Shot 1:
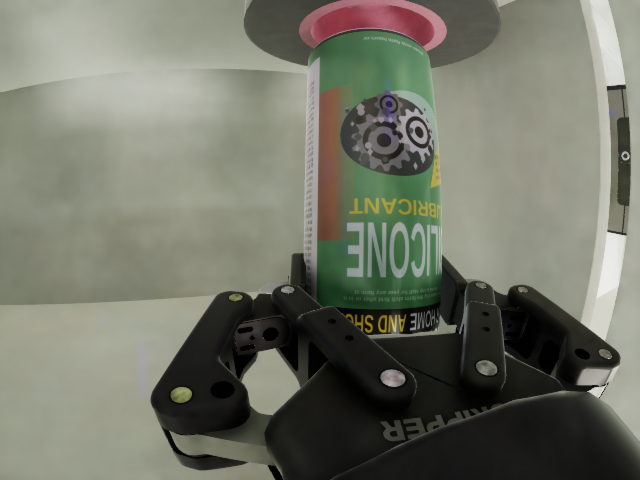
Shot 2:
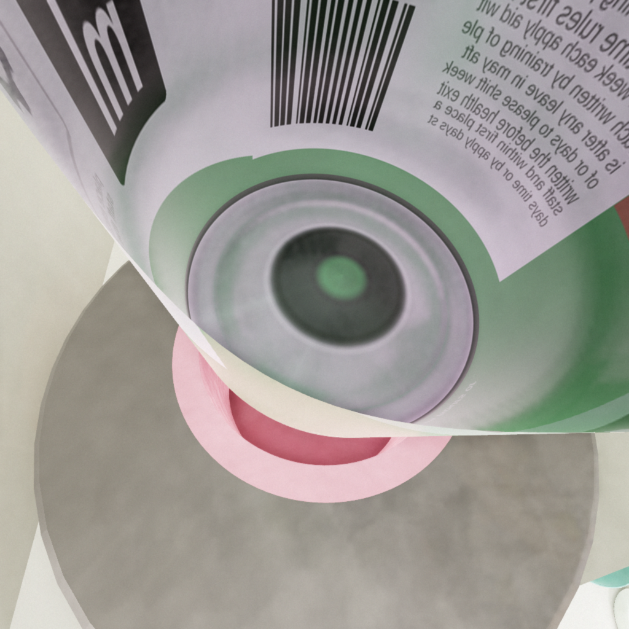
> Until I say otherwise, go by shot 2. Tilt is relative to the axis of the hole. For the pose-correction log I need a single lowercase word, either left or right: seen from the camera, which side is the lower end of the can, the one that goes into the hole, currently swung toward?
left

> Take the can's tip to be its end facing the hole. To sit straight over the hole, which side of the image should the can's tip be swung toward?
Right

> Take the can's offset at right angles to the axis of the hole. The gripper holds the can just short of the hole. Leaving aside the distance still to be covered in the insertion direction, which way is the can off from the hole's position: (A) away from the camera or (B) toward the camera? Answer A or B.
A

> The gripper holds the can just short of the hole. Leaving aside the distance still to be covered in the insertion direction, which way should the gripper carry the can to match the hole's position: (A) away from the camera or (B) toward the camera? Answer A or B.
B

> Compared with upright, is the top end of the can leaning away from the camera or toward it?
toward

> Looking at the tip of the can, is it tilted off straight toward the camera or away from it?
Away

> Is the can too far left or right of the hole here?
right
